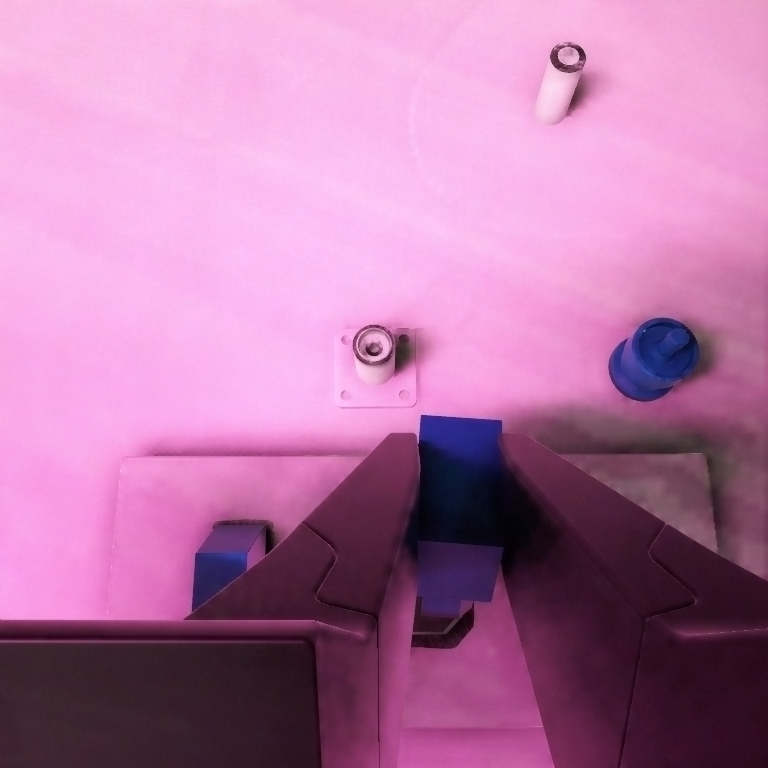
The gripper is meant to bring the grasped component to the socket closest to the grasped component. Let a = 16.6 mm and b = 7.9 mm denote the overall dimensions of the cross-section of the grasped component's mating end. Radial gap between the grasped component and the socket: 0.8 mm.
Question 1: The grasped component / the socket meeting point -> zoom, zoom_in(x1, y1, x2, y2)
zoom_in(270, 420, 540, 690)
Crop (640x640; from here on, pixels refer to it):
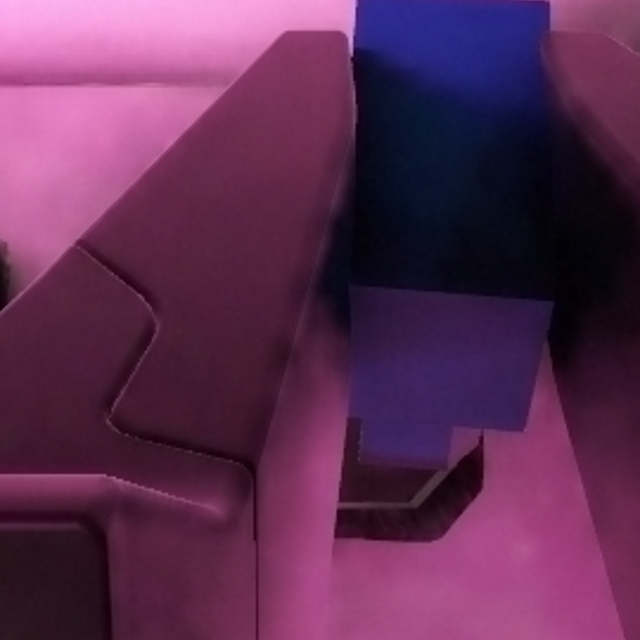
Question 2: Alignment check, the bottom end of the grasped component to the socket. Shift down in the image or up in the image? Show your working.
Leading end at (422, 354), socket at (393, 388)
Gap along the axis ≈ 18.7 mm
Pushed straight in, it lands at (404, 359)
Its miss has a component of 29.0 px up in the image
Scale that way ≈ 12.97 px/mm
Offset = 29.0 / 12.97 = 2.2 mm
So: down
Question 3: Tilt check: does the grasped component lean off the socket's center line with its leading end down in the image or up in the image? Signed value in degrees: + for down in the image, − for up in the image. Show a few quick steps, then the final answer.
Leading end at (422, 354)
20 mm back along its center line: (441, 195)
If it were straight, that would be at (448, 348)
The difference has a component of 155.0 px up in the image
At about 17.07 px/mm, that's 155.0 / 17.07 = 9.1 mm
Its rear end leans asin(9.1 / 20) = 27° that way, so its leading end points down in the image
So: 27
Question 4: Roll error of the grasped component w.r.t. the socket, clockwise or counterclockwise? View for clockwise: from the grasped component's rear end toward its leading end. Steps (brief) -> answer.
Across its leading end, its midline runs from (365, 350) to (479, 359)
Matched to the socket, that would run from (365, 355) to (479, 354)
So it's rolled about 5° clockwise
So: clockwise
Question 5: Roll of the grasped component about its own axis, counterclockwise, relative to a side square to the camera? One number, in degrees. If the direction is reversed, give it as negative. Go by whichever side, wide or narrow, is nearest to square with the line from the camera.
4
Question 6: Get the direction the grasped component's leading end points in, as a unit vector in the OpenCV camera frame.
[0.01, 0.67, 0.74]
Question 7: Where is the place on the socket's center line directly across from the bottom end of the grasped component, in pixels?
(410, 388)
